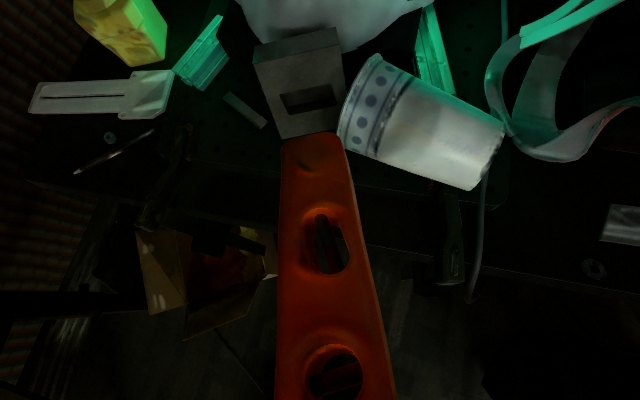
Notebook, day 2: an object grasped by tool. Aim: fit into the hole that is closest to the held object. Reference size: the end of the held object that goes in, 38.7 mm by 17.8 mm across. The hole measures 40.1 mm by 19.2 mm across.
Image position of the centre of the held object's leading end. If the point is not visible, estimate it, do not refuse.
[313, 143]
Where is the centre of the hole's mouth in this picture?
[308, 100]
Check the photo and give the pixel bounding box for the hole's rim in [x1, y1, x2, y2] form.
[279, 83, 337, 115]
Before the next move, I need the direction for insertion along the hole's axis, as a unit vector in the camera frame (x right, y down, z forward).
[-0.07, -0.78, 0.62]
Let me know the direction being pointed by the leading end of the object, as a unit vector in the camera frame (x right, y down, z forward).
[-0.08, -0.78, 0.62]
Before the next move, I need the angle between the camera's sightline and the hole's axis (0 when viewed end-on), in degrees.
33
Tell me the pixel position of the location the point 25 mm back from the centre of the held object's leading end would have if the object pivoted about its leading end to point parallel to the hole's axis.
[315, 172]
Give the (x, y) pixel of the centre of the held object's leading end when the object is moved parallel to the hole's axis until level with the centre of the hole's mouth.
[309, 100]
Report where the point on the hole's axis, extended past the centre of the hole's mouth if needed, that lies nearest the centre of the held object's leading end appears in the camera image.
[312, 143]
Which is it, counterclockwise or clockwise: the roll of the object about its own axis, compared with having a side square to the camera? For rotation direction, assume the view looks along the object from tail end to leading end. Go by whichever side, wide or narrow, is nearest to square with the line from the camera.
Counterclockwise
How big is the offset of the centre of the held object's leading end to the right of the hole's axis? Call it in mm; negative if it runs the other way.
0.7
